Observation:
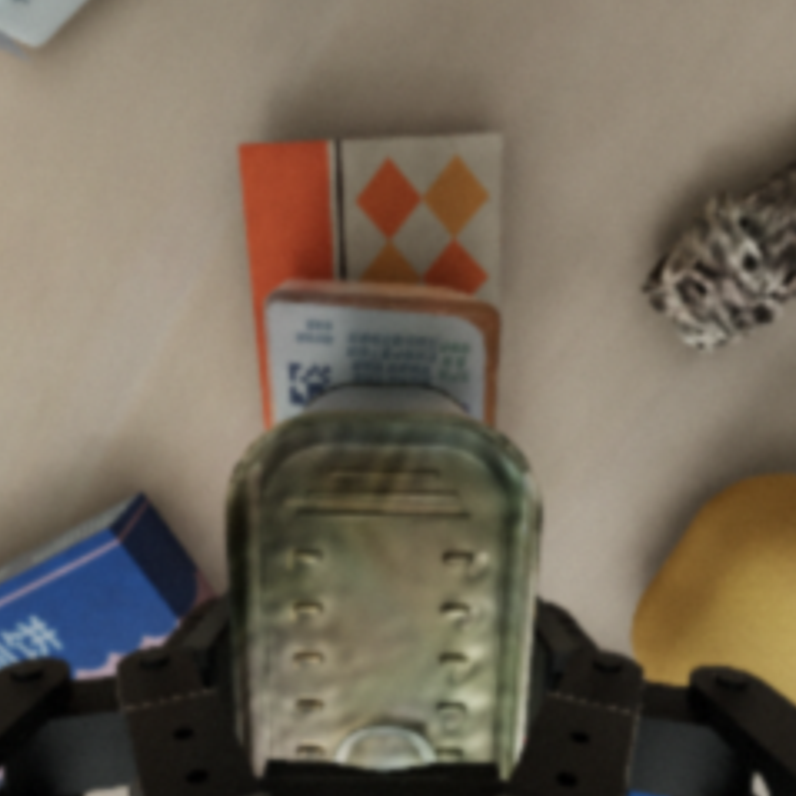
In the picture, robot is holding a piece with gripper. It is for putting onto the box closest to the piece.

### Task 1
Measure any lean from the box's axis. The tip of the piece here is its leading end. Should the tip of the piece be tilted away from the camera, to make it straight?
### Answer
No
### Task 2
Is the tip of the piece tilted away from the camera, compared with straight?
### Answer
Yes
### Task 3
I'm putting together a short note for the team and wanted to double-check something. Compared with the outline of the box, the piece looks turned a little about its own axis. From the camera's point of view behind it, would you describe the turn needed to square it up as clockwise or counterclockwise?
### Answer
Counterclockwise
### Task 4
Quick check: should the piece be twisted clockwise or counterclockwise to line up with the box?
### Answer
counterclockwise
